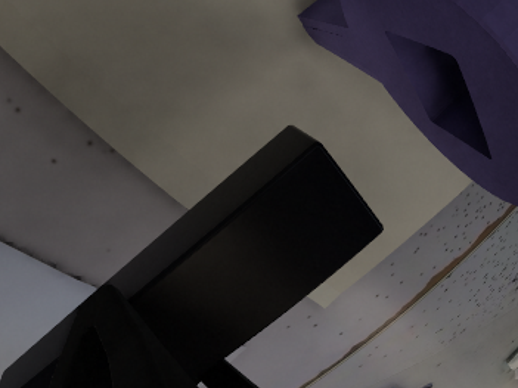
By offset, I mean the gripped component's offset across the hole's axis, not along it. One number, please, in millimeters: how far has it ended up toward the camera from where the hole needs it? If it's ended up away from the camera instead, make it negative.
-15.8 mm
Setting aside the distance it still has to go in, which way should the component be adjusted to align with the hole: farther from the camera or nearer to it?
Nearer
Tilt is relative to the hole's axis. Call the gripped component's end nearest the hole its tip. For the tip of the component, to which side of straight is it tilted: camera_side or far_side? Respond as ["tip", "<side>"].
["tip", "far_side"]
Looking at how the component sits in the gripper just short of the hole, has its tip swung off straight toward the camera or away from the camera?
Its tip has swung 3.1° away from the camera.
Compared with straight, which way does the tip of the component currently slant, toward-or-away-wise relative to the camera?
Away from the camera
